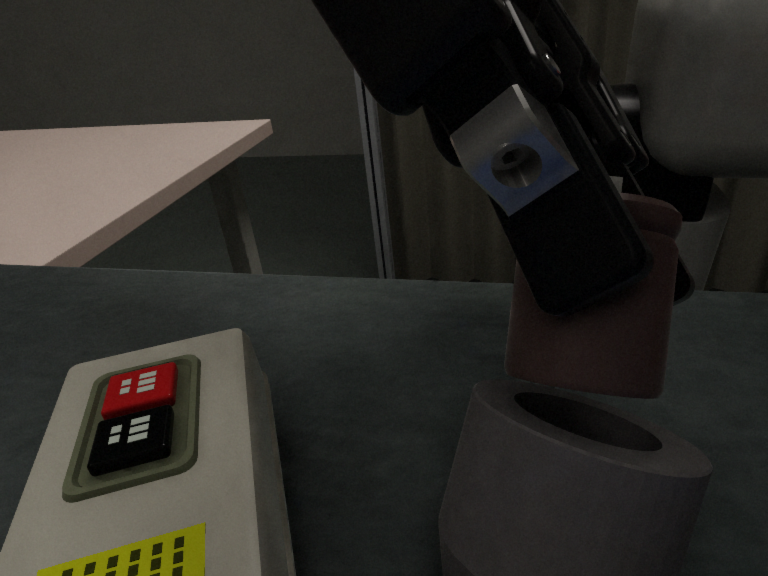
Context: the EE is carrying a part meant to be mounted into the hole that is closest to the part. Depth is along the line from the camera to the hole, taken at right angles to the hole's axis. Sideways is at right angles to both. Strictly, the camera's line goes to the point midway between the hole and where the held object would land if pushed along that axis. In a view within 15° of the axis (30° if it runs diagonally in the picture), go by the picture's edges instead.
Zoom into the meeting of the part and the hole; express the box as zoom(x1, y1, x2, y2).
zoom(400, 216, 760, 576)
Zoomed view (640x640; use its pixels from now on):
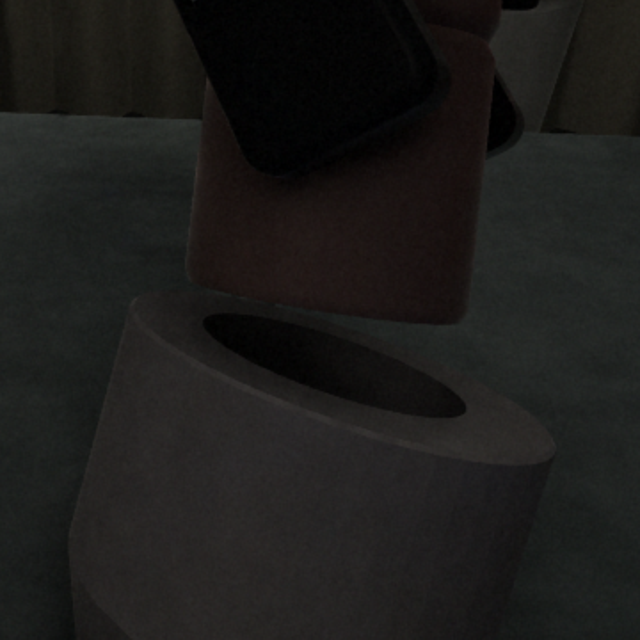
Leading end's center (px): (319, 298)
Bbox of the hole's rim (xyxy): [203, 313, 466, 418]
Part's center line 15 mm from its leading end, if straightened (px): (352, 181)
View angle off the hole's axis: 77 deg
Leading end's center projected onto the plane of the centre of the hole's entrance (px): (297, 374)
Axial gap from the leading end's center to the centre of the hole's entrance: 1.00 cm
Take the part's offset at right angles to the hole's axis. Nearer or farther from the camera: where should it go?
farther
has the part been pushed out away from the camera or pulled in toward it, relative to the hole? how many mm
pulled in toward the camera, 13.3 mm
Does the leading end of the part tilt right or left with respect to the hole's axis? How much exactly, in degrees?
Right, 9 deg
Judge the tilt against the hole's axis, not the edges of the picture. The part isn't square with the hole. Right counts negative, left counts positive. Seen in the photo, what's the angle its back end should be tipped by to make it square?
-9°
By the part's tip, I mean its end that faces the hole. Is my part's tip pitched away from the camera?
No.
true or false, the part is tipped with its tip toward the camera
true
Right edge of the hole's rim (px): (466, 406)
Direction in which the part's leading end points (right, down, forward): [-0.12, 0.99, -0.04]
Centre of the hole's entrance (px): (329, 360)
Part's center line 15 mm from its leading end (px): (332, 177)
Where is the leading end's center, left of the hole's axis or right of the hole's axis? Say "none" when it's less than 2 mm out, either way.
Left
